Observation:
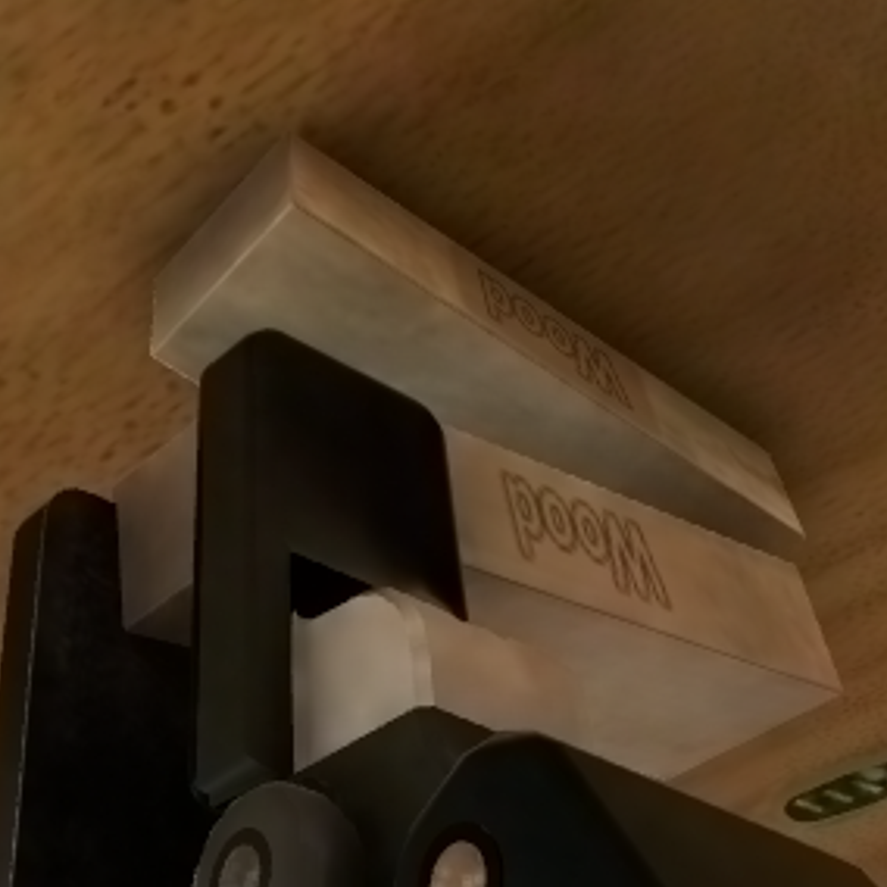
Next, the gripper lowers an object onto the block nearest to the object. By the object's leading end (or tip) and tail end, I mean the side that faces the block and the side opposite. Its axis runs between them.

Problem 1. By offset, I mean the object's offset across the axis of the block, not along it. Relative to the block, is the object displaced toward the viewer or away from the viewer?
Toward the viewer

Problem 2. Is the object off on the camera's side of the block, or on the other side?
the camera's side

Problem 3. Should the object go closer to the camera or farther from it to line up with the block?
Farther

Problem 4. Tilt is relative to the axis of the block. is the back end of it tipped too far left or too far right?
right

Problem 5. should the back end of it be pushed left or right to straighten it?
left

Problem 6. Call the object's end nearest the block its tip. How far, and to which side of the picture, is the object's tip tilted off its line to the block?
2° to the left

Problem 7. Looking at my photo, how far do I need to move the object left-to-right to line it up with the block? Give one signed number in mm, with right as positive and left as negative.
+2.6 mm

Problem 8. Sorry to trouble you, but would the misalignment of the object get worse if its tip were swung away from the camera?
No

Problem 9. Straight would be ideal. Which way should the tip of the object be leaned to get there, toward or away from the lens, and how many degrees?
Away from the lens, 18°

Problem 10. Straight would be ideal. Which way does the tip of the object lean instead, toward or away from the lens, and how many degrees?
Toward the lens, 18°
